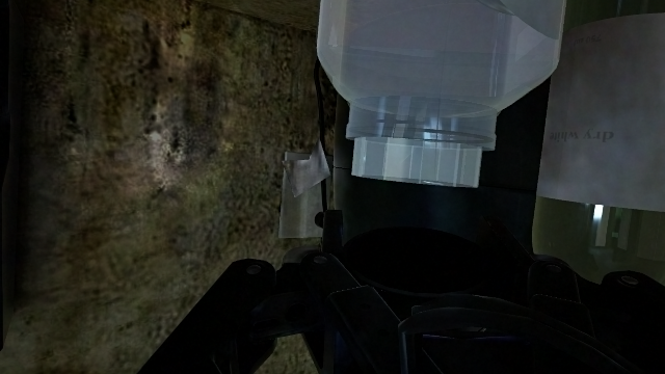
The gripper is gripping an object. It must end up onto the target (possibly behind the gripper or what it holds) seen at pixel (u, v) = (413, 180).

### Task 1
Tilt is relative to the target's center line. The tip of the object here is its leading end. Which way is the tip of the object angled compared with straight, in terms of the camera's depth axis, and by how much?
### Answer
Toward the camera, 14.1°
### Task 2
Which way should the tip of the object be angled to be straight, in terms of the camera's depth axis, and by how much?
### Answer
Away from the camera, 14.1°
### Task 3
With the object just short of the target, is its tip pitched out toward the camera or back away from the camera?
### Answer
Out toward the camera
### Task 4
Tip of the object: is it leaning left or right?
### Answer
Left.
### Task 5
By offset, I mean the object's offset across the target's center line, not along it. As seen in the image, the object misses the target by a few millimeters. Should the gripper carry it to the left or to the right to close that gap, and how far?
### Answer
To the left, 3.8 mm
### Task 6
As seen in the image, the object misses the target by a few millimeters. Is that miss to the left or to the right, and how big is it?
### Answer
To the right, 3.8 mm
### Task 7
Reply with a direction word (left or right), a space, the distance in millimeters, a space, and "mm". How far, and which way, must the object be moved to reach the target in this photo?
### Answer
left 3.8 mm
